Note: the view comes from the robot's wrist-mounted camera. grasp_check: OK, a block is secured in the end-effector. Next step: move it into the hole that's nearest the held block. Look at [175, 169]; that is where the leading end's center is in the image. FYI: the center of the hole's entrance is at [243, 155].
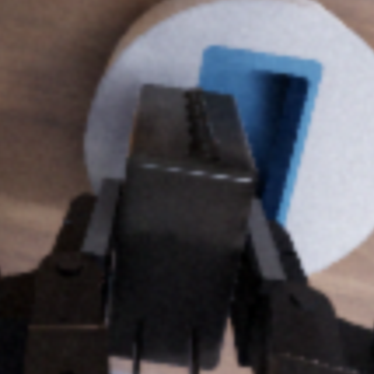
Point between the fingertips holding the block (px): [175, 231]
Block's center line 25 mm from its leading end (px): [175, 218]
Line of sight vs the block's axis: 31°
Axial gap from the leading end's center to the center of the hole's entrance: 4.5 mm
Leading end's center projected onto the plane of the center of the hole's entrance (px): [175, 162]
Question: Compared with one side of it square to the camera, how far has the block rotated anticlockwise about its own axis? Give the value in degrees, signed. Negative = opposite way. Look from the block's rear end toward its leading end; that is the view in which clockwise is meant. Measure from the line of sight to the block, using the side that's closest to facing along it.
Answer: -8
